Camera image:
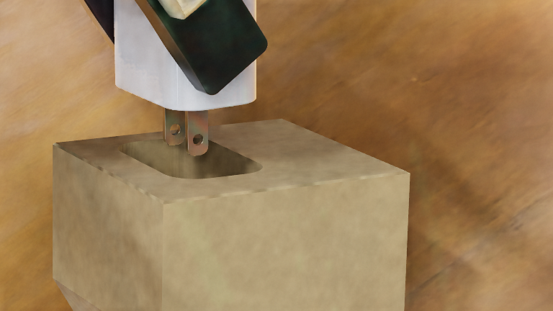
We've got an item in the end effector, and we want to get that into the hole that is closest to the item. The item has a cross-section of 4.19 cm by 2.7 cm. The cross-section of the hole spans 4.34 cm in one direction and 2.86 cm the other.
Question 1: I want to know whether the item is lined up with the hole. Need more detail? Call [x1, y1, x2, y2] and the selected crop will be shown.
[0, 0, 310, 310]
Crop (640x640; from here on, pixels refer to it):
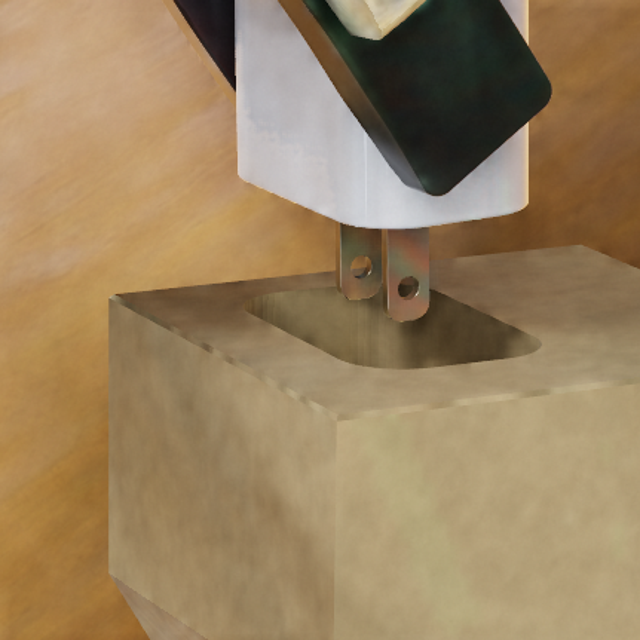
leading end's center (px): [382, 308]
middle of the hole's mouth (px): [390, 324]
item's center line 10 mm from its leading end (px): [381, 235]
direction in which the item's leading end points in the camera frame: [0.00, 0.96, 0.27]
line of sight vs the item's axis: 75 degrees
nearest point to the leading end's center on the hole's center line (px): [390, 309]
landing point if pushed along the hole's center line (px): [382, 323]
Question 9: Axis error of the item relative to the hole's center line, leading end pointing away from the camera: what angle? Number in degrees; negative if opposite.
+1
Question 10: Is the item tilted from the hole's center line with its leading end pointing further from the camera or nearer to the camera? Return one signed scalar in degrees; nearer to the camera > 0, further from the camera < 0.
-1
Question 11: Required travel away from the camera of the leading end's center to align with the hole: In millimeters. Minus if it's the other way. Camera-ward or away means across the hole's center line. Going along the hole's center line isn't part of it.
-0.6
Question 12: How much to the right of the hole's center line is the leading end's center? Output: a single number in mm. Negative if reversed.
-1.1
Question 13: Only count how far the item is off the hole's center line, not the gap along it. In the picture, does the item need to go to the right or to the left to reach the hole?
It needs to go to the right.
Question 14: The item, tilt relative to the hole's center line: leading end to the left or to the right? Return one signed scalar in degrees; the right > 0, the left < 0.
+1
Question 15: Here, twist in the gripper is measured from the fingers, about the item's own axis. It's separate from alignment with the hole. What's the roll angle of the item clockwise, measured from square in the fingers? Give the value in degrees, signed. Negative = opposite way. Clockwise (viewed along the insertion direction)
-1
